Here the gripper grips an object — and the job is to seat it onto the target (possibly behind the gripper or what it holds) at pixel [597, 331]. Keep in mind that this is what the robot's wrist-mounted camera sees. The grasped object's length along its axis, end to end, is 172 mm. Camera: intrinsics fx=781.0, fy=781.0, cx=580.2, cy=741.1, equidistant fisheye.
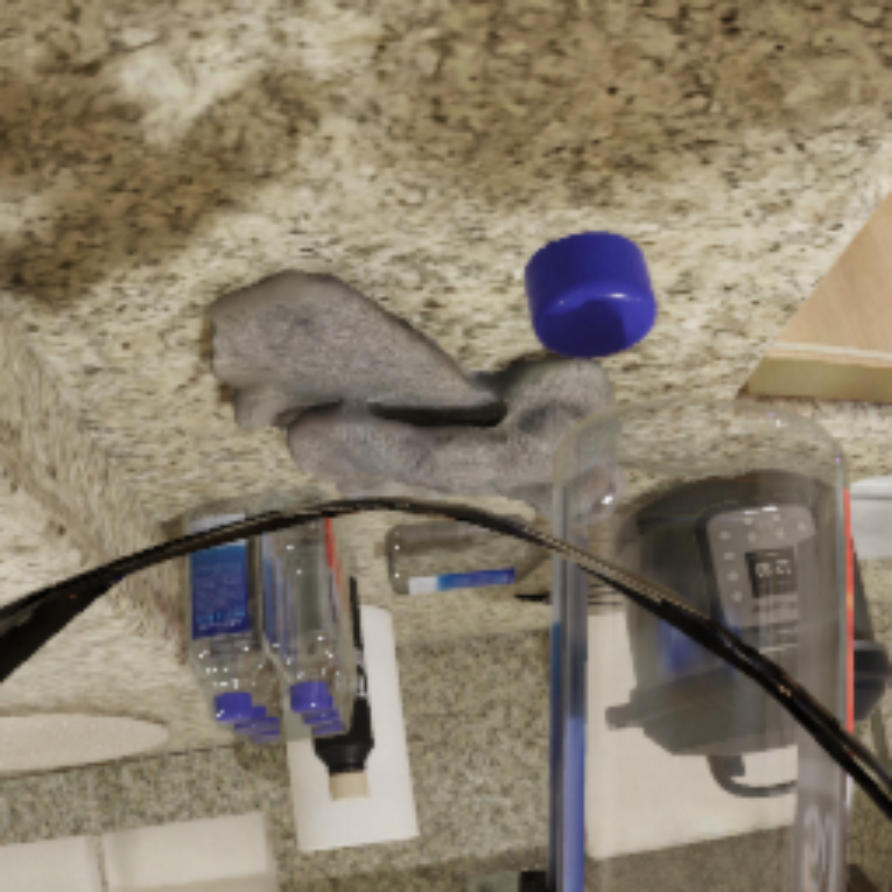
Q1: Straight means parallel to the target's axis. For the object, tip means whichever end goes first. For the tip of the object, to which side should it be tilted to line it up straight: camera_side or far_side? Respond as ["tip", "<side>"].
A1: ["tip", "far_side"]
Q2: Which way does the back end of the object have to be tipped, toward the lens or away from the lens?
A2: Toward the lens
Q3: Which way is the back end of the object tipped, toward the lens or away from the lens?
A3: Away from the lens
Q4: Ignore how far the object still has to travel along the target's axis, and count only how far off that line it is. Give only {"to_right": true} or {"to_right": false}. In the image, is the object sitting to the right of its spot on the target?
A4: {"to_right": true}
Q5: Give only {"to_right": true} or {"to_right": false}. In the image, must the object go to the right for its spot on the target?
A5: {"to_right": false}
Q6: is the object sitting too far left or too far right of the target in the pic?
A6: too far right
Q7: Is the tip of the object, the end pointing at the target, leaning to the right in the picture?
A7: Yes
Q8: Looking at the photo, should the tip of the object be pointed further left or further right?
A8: It should be pointed further left.
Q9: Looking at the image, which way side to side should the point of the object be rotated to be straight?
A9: Left
